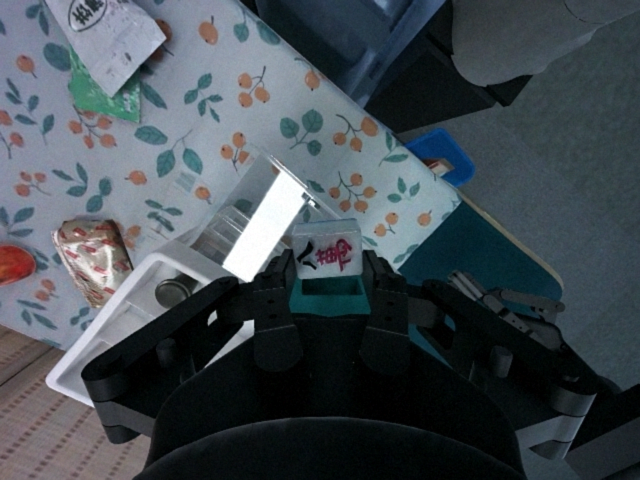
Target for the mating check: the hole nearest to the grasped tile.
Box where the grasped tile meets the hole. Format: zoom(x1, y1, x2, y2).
zoom(260, 200, 440, 380)
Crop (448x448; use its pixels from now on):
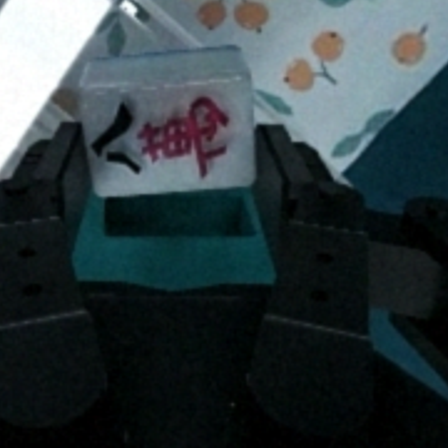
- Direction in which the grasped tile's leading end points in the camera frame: [0.11, 0.91, 0.40]
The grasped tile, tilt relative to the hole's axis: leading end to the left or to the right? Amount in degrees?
8 degrees right
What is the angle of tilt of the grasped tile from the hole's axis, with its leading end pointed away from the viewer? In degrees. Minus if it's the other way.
5
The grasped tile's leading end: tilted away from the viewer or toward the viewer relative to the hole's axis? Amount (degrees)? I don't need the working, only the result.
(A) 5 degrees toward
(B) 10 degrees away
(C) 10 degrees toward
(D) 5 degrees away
D
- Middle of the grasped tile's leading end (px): x=174, y=173
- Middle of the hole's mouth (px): x=177, y=215
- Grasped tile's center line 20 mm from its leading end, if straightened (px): x=177, y=107
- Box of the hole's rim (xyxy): [102, 195, 258, 237]
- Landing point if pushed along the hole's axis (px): x=171, y=251
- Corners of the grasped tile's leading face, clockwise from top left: x=103, y=160, x=246, y=149, x=256, y=188, x=95, y=200
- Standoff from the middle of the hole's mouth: 25.7 mm
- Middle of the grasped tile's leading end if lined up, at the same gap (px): x=180, y=143
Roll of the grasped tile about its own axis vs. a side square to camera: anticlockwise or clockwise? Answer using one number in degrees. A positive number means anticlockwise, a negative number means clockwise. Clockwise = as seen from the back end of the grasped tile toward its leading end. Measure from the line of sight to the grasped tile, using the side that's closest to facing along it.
-3
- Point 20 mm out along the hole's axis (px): x=179, y=160
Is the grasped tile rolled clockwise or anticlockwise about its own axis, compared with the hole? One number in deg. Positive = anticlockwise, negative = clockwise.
-4
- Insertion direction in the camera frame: [-0.03, 0.94, 0.33]
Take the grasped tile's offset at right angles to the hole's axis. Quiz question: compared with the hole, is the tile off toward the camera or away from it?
Toward it
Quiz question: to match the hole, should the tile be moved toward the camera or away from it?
Away from it
